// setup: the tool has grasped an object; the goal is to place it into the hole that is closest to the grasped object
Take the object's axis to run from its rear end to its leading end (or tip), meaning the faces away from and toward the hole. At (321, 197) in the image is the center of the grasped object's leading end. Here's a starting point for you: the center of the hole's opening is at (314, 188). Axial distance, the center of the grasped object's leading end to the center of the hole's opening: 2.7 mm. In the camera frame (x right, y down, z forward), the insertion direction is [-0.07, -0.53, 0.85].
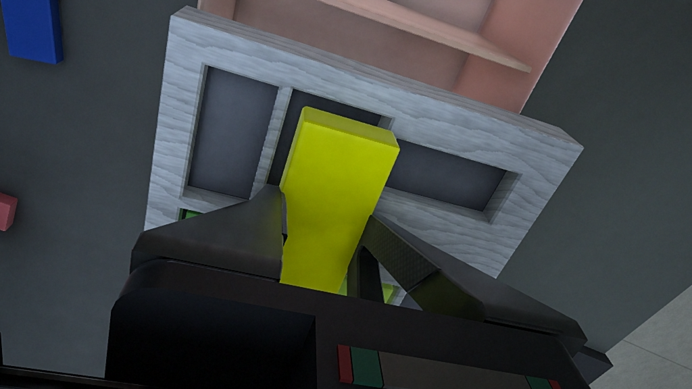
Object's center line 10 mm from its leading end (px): (322, 214)
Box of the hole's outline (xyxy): [246, 87, 394, 266]
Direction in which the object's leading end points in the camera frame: [-0.08, -0.51, 0.86]
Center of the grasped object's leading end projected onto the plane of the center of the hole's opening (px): (320, 193)
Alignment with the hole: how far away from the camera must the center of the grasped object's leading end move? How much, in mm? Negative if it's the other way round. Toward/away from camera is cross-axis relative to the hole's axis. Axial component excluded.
-2.1
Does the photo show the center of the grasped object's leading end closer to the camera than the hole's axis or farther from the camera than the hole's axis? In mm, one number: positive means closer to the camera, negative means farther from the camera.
-2.1
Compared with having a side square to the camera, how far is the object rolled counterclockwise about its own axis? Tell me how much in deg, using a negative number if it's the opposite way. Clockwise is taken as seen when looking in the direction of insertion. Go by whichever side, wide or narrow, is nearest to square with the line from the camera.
-20
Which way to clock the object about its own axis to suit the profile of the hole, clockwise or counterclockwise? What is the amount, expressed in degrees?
0°
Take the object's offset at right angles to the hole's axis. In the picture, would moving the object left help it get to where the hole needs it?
Yes
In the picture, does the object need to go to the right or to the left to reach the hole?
It needs to go to the left.
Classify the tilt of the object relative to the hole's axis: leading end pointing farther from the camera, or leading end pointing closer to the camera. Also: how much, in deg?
1° farther
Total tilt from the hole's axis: 1°
